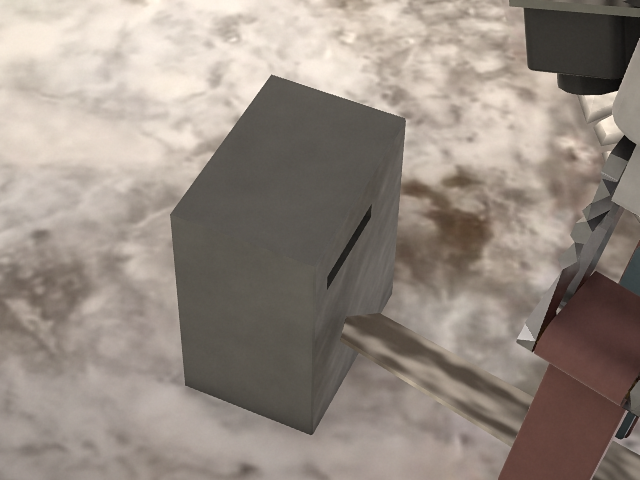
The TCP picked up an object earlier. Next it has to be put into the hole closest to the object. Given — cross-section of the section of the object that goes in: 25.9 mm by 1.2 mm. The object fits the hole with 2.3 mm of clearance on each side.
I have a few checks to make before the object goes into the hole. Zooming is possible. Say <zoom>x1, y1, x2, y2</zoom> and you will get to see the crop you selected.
<zoom>130, 100, 510, 480</zoom>
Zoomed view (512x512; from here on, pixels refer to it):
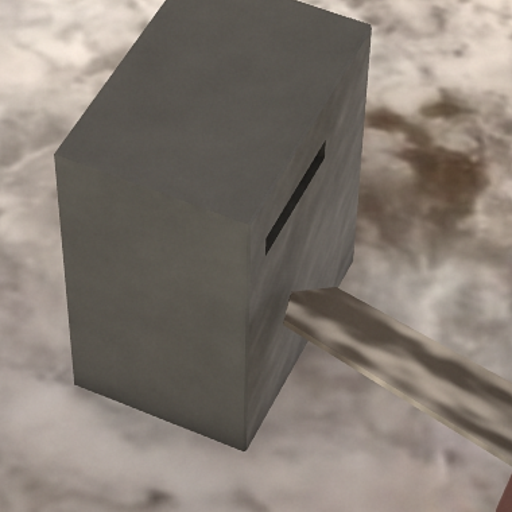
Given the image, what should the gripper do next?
Tilt the object's rear end 9° toward the top of the picture and 4° further from the camera, pivoting on its leading end. Twist it 27° anticlockwise, as seen from its rear end. Move the object 19.6 mm toward the top of the picture and 7.1 mm nearer to the camera. Then guide it straight in.
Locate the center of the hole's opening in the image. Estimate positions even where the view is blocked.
(296, 197)
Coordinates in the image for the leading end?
(290, 294)
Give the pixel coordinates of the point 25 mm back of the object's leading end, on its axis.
(390, 351)
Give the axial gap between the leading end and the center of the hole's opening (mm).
4.3
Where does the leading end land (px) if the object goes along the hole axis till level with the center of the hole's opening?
(272, 287)
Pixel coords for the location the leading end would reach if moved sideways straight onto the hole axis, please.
(314, 203)
